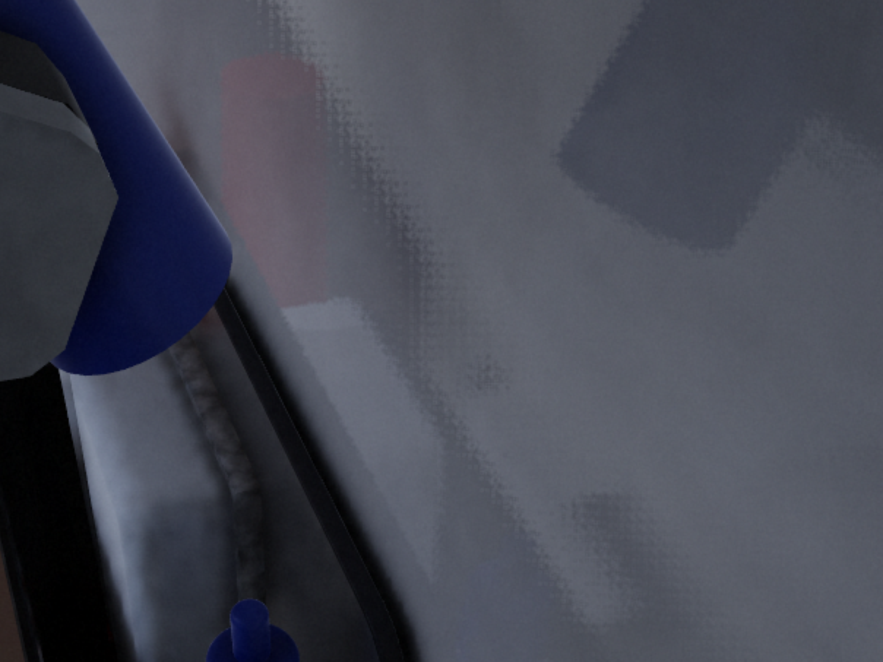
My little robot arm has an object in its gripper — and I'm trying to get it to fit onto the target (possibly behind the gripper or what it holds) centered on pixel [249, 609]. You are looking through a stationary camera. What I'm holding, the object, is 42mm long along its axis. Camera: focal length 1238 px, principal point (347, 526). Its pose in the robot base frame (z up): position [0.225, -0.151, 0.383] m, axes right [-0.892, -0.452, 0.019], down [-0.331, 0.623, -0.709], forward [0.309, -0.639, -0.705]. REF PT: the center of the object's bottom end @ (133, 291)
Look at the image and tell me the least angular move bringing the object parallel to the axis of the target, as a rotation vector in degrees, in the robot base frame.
[18, -17, 0]
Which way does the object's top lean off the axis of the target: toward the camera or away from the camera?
toward
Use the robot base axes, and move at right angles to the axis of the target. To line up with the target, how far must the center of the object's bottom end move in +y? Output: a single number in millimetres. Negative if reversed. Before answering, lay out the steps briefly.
Move right ≈ 8.4 mm, along [-0.82, -0.58, 0.00]
Move away from the camera ≈ 0.1 mm, along [0.58, -0.82, 0.00]
y: 8.4 × -0.58 + 0.1 × -0.82 = -5.0 mm
So: -5.0
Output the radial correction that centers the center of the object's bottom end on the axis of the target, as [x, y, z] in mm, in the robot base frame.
[-6.8, -5.0, 0.0]
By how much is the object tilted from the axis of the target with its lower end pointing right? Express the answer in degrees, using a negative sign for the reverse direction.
+24
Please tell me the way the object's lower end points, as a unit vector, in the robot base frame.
[-0.29, -0.30, -0.91]
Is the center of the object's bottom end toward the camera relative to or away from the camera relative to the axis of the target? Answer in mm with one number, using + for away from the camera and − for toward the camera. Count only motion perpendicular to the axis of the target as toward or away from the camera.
-0.1
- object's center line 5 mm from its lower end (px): (103, 249)
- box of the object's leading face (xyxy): [39, 212, 231, 375]
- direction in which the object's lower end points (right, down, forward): [0.37, 0.56, 0.74]
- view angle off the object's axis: 56 degrees
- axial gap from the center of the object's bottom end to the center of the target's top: 43.1 mm
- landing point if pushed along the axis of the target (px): (173, 618)
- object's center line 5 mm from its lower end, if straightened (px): (127, 240)
